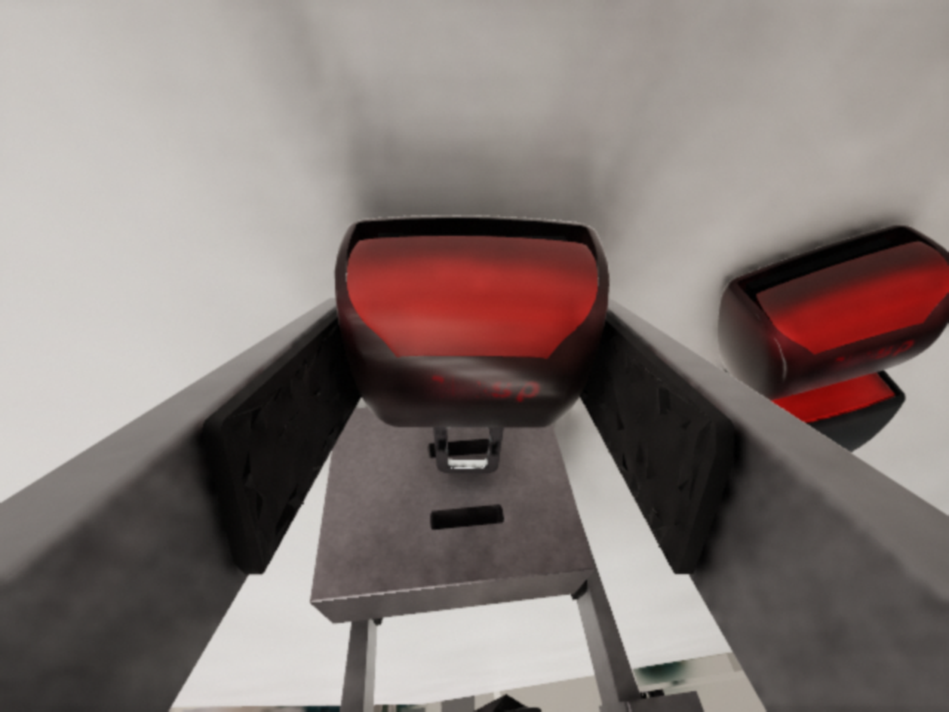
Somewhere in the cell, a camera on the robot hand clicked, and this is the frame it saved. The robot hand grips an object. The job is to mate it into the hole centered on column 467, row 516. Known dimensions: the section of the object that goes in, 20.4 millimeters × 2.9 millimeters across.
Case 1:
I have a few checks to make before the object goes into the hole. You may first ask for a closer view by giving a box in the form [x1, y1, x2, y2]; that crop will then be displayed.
[330, 300, 600, 570]
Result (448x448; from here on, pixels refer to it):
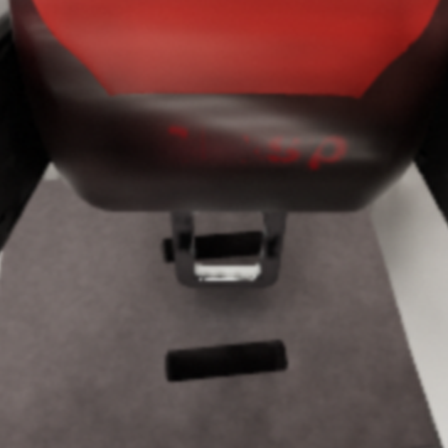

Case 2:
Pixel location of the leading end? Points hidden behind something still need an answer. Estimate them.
(227, 283)

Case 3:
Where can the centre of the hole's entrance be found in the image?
(226, 360)

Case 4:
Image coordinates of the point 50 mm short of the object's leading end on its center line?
(231, 126)

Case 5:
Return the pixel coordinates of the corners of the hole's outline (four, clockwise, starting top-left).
(165, 351), (283, 339), (288, 370), (166, 382)

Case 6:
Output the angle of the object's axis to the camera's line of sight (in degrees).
27 degrees

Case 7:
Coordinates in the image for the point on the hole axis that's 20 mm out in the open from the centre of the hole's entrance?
(228, 314)

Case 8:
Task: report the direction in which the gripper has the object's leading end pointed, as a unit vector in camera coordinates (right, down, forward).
[-0.03, 0.68, 0.73]

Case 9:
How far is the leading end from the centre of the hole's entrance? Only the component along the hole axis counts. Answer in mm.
3.2 mm

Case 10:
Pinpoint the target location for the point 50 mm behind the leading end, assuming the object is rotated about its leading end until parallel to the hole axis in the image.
(234, 124)

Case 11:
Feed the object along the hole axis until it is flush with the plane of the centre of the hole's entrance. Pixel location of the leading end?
(226, 290)

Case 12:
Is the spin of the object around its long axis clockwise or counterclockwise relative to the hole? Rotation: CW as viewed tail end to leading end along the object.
Clockwise

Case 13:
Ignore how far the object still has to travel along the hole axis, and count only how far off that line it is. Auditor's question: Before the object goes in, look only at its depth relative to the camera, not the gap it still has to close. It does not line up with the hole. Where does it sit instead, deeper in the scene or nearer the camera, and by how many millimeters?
Deeper in the scene, 14.5 mm

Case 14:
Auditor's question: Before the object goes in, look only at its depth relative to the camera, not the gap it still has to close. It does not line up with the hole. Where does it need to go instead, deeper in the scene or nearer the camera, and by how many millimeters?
Nearer the camera, 14.5 mm

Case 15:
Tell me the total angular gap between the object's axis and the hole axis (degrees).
1 degree
